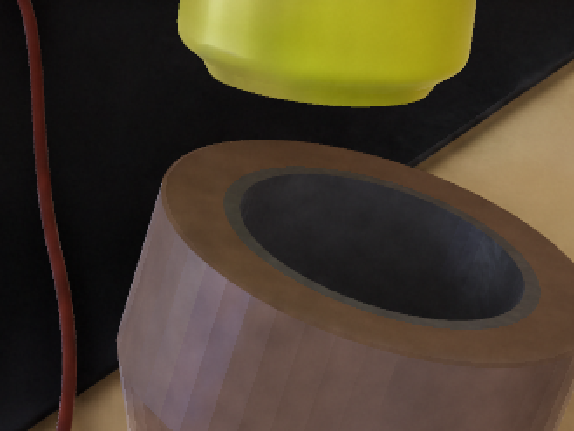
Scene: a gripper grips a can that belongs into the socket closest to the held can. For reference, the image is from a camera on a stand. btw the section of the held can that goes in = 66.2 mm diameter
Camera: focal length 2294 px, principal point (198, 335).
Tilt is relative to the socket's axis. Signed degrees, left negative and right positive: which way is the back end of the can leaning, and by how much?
-10°
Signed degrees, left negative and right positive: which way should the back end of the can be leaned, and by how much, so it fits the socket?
+10°
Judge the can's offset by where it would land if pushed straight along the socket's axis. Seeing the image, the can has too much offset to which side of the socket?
The left
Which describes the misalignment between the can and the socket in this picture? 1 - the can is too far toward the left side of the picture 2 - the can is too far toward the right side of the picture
1
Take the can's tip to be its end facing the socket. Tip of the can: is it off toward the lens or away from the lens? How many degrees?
Toward the lens, 7°
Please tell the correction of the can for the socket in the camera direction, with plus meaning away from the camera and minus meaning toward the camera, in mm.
-13.3 mm
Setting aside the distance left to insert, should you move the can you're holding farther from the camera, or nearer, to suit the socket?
Nearer
